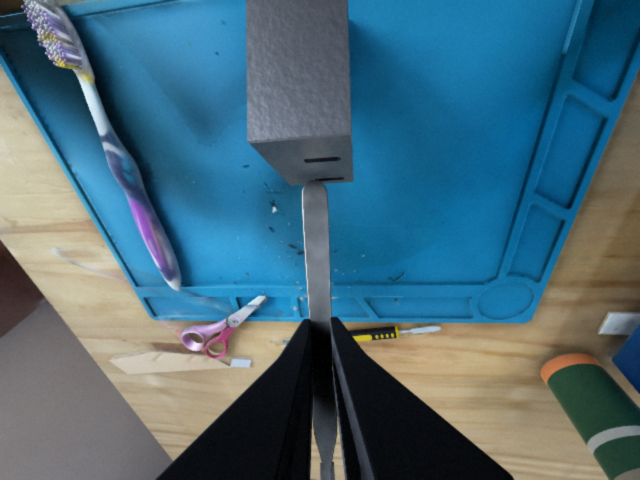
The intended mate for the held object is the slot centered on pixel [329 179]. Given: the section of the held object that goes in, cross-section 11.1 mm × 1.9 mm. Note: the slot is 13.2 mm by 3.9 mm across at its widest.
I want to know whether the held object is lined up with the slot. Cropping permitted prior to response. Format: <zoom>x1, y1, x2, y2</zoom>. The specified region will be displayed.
<zoom>250, 150, 390, 290</zoom>
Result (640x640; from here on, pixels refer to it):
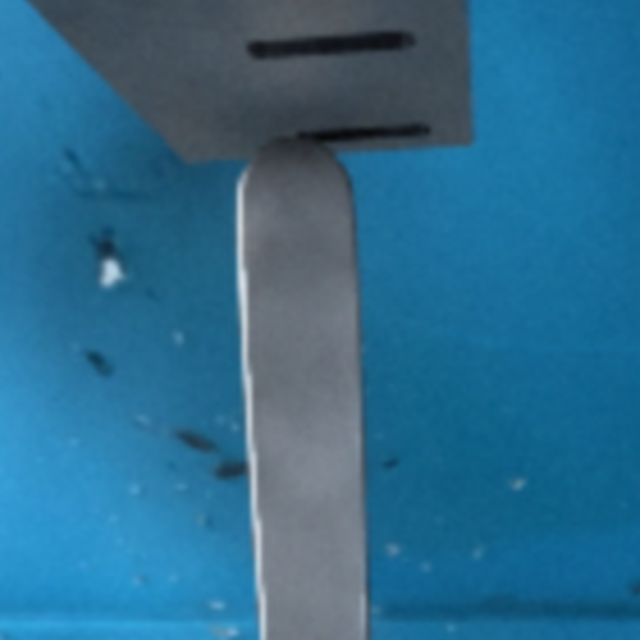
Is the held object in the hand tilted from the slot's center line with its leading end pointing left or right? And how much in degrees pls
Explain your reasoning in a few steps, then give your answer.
Leading end at (292, 138)
30 mm back along its center line: (307, 459)
If it were straight, that would be at (299, 461)
The difference has a component of 8.2 px right
At about 11.0 px/mm, that's 8.2 / 11.0 = 0.7 mm
Its tail end leans asin(0.7 / 30) = 1° that way, so its leading end points left
=> left, 1 degree
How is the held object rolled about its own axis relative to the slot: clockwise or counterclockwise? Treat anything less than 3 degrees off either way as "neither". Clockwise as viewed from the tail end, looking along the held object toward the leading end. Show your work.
Across its leading end, its midline runs from (253, 140) to (330, 136)
Matched to the slot, that would run from (254, 142) to (330, 134)
So it's rolled about 9° clockwise
=> clockwise
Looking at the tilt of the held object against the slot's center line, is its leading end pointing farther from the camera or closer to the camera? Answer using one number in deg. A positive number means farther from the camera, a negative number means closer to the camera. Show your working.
If it were straight, the held object would be seen about 74° from end-on
It's seen about 70° from end-on
Its tail end leans 74 - 70 = 4° closer to the camera, so its leading end points farther from the camera
=> 4
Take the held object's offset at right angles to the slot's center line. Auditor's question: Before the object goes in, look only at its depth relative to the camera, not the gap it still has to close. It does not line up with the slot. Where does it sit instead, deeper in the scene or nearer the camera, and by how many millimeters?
Nearer the camera, 6.9 mm
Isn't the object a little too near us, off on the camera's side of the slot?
Yes
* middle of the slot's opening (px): (363, 133)
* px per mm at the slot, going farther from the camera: 2.9
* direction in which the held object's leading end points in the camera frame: [-0.05, -0.99, 0.12]
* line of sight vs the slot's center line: 74 degrees
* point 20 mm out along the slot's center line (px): (368, 335)
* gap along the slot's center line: 2.2 mm
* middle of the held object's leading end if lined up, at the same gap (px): (364, 156)
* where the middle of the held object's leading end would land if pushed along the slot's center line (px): (291, 115)
